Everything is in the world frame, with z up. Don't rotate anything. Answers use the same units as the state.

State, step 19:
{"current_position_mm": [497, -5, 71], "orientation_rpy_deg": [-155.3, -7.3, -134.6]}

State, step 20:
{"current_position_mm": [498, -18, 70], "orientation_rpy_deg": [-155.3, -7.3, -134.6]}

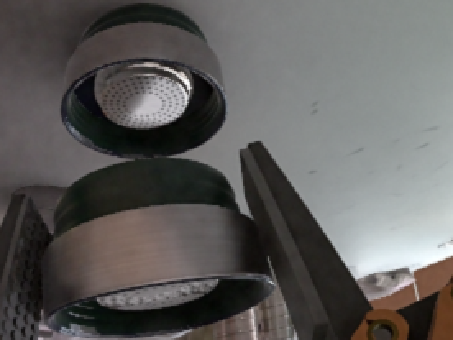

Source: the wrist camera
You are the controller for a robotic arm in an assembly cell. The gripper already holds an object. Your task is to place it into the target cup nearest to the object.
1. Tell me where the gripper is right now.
[498, -18, 70]
